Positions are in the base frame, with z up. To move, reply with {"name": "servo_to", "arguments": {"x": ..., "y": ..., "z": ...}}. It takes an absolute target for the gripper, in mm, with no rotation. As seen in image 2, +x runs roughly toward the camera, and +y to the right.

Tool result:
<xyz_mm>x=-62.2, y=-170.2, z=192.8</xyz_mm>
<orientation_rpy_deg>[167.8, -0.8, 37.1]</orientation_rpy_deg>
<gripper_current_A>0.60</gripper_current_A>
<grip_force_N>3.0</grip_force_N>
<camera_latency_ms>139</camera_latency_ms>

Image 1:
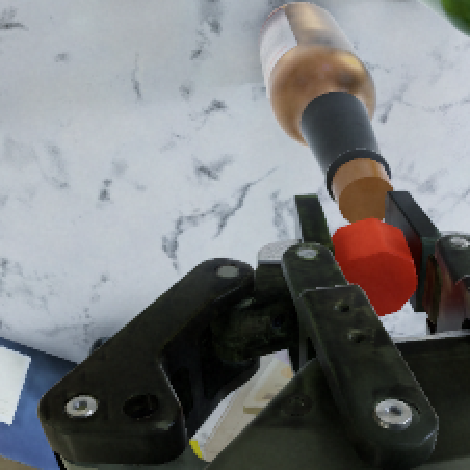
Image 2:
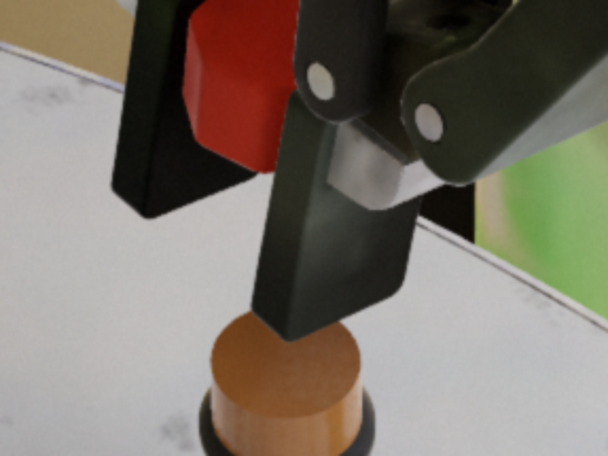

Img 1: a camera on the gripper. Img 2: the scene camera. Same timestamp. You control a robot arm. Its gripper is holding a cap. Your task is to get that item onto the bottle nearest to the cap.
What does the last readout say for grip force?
3.0 N
